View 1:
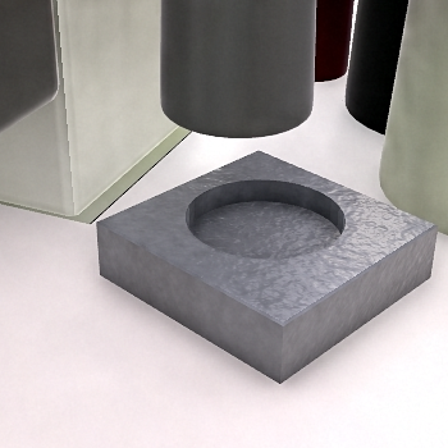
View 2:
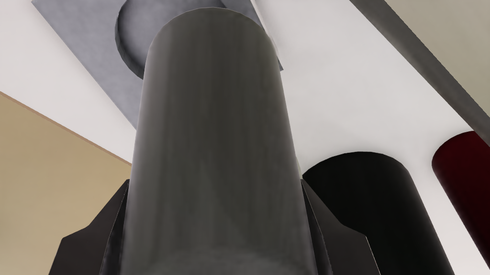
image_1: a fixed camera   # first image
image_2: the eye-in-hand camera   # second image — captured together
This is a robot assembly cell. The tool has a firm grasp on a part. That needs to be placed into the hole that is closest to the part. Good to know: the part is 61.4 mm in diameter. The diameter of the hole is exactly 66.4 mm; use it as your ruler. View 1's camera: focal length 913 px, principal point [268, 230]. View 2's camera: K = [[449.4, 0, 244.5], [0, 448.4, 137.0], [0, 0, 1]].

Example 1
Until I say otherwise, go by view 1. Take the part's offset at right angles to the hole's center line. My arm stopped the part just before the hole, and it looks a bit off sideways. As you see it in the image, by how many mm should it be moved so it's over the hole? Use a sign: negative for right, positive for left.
-13.0 mm

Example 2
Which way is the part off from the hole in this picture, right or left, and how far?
Left, 13.0 mm

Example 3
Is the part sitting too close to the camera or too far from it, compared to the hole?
Too far

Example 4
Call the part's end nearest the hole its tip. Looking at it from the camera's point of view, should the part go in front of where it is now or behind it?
front

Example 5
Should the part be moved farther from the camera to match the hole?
No
